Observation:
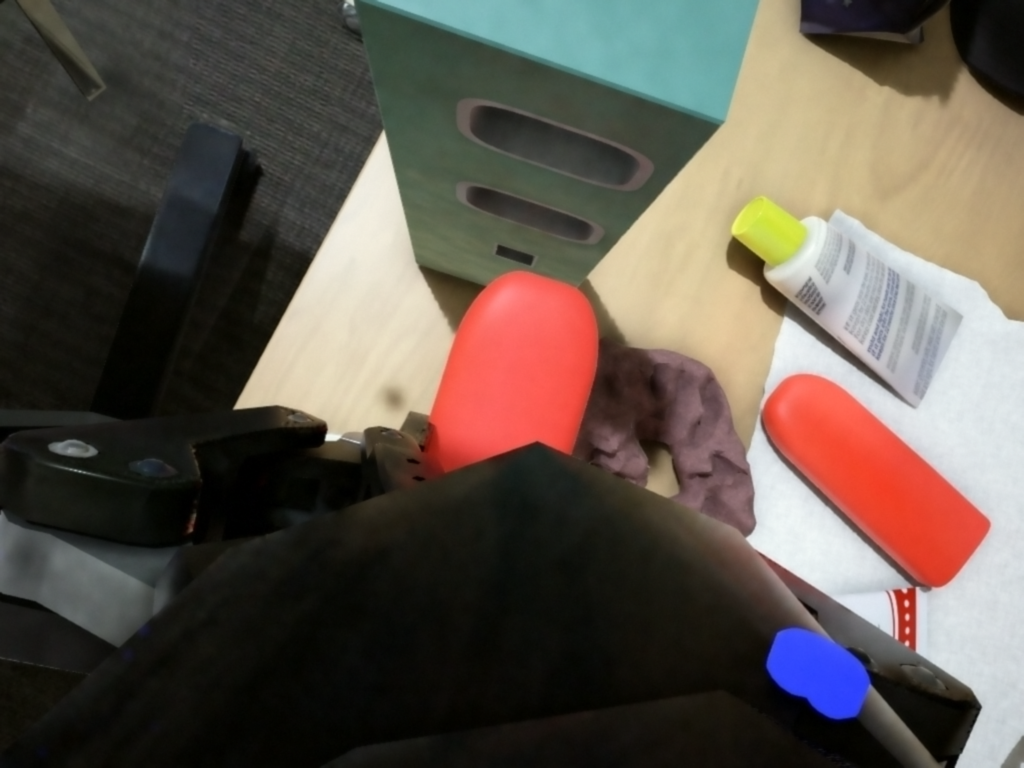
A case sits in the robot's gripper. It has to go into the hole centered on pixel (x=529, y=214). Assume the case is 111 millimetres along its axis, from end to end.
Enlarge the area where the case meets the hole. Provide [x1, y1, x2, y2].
[380, 130, 840, 590]
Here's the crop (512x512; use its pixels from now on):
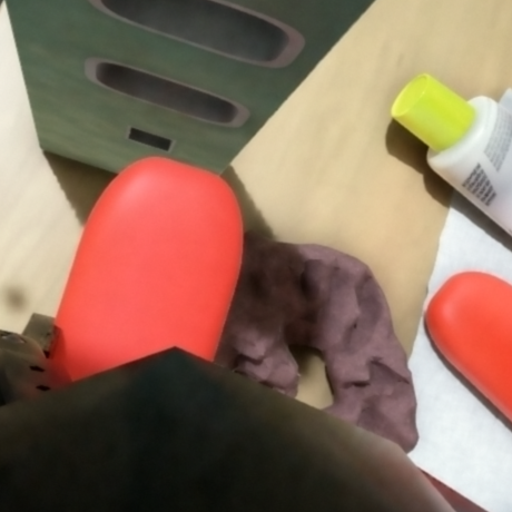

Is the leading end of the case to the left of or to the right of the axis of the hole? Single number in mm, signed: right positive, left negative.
10

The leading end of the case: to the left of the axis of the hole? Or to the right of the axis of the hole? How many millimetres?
right, 10 mm

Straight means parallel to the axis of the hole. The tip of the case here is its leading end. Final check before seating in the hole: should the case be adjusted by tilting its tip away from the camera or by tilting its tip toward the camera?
It should be adjusted by tilting its tip 13° away from the camera.

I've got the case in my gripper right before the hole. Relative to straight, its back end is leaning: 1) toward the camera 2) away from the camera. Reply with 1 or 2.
2

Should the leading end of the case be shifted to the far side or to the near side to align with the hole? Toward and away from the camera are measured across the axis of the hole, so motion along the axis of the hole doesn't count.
far side

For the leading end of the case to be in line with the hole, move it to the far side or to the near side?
far side

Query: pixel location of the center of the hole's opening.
(166, 94)

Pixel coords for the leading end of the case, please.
(187, 165)

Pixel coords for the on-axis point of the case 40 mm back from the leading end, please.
(138, 322)

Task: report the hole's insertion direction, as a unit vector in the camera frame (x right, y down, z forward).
[0.29, -0.95, 0.09]

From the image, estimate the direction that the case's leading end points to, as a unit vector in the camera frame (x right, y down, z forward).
[0.29, -0.95, -0.14]

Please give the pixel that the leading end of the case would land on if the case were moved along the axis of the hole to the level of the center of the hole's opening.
(211, 86)
